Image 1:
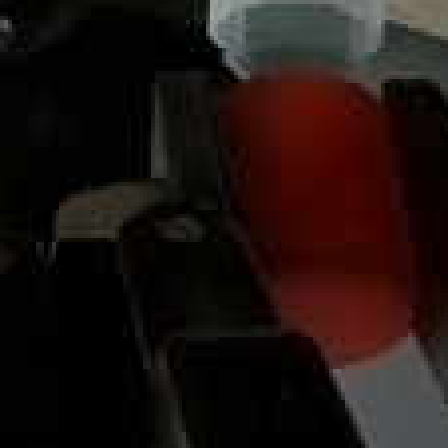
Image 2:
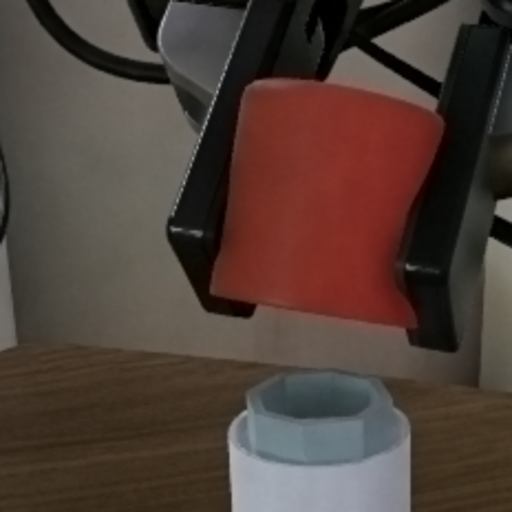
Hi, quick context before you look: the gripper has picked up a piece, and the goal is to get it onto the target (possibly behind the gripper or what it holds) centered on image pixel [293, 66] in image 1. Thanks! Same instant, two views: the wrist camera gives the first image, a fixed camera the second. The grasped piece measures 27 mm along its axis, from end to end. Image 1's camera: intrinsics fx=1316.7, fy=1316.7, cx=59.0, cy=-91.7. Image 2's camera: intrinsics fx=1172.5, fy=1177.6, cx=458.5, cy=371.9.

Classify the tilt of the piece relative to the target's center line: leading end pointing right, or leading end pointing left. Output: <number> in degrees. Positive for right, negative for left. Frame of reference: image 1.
-8
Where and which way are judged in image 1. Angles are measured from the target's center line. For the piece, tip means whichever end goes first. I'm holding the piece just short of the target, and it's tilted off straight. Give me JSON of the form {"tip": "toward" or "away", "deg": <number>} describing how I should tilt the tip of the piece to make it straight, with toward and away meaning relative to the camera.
{"tip": "toward", "deg": 19}
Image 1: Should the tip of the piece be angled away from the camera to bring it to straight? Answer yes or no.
no
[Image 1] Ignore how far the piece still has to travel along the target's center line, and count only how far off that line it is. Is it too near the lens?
Yes
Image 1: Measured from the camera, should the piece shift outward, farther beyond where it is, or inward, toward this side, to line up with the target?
Outward
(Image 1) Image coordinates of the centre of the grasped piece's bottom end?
(286, 135)
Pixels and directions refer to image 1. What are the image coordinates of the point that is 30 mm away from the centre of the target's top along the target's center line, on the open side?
(287, 293)
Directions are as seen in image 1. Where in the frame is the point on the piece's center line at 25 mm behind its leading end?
(311, 310)
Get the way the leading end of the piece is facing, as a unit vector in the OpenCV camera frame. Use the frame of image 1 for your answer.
[0.01, -0.68, 0.73]
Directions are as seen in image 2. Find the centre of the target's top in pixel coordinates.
(318, 395)
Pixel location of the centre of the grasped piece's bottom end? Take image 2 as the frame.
(314, 311)
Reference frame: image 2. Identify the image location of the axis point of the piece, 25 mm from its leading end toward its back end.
(346, 114)
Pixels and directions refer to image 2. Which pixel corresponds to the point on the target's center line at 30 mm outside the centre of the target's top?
(312, 161)
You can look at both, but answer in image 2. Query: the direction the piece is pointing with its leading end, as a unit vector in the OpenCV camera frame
[-0.17, 0.98, 0.05]
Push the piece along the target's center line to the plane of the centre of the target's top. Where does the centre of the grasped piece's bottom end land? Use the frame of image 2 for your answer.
(316, 387)
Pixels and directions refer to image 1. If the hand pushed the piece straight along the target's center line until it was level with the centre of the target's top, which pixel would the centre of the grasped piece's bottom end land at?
(289, 60)
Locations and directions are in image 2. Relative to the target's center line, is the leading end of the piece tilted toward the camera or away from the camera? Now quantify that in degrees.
toward, 18°
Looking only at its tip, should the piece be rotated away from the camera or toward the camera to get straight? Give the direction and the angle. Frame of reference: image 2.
Away from the camera, 18°
